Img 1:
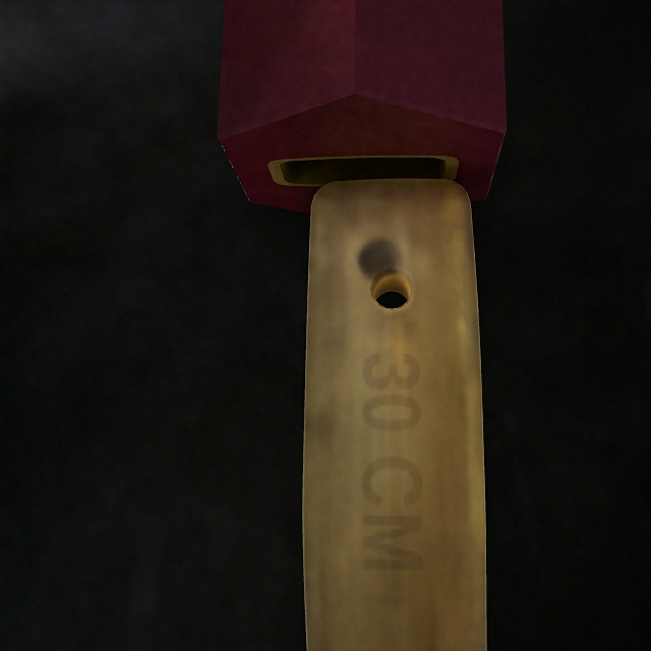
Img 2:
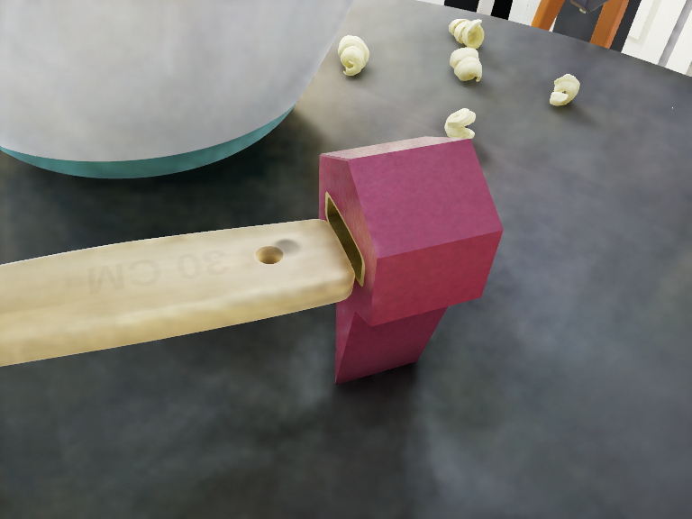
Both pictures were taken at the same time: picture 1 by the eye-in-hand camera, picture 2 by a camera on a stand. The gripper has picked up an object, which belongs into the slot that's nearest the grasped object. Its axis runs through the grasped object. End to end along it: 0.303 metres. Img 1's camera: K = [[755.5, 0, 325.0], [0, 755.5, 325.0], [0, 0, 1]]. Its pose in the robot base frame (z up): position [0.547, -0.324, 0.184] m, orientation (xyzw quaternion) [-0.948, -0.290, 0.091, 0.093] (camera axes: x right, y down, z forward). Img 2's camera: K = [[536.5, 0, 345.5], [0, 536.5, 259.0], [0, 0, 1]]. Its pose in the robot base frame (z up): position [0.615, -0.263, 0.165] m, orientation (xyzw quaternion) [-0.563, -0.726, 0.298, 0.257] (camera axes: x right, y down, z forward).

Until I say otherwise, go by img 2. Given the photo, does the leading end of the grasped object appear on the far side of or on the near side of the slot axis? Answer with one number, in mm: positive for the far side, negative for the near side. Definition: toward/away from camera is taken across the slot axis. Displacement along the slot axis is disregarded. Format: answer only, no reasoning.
-1

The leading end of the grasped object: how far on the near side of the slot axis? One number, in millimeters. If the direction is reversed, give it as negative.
1

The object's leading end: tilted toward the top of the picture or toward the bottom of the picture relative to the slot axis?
down

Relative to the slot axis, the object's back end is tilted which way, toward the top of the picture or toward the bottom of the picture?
up

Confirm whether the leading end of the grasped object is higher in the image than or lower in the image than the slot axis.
lower

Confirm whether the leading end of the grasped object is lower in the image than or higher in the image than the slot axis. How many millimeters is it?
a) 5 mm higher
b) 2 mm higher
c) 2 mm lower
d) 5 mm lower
d

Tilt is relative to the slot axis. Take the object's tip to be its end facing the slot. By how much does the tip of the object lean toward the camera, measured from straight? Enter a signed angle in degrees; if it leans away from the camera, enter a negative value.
-4°

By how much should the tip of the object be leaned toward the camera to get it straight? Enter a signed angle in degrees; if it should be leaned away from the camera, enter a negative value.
4°

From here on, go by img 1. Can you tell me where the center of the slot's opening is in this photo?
(363, 171)

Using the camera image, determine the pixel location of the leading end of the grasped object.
(389, 188)

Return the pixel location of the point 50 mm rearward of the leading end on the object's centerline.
(390, 501)

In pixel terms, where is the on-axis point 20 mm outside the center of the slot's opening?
(361, 291)

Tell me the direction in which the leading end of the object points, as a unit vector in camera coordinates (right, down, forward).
[0.02, -0.95, 0.32]

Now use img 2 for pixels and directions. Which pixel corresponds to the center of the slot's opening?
(343, 237)

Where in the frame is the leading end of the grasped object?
(341, 255)

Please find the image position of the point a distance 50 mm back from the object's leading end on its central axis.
(137, 288)

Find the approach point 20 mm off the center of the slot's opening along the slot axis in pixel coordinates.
(268, 253)

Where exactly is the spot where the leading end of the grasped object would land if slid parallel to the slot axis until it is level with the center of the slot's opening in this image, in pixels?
(348, 254)

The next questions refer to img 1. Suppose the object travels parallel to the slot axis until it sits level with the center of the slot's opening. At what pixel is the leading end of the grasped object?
(389, 177)

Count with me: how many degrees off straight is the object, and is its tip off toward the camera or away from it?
5 degrees, away from the camera.

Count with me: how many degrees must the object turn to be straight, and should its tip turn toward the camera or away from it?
5 degrees, toward the camera.

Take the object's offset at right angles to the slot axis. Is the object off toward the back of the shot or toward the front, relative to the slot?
Toward the back

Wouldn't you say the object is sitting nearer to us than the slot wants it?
No

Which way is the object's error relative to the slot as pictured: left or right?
Right

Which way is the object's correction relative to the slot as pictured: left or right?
Left
